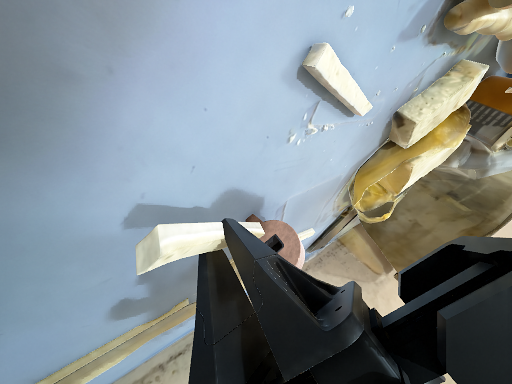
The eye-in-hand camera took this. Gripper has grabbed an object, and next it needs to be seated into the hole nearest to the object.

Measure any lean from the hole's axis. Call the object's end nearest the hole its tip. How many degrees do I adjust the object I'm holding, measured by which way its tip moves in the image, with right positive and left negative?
-8°
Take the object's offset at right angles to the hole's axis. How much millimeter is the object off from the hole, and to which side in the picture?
4.6 mm to the left
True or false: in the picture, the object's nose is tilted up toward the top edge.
True
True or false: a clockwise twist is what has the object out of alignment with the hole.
True
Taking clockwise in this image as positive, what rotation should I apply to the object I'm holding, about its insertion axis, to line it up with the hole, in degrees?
-11°
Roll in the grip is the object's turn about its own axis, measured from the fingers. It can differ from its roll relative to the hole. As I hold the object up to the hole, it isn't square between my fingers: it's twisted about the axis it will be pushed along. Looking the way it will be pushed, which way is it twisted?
Clockwise
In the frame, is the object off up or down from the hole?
up
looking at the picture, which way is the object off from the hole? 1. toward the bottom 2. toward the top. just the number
2
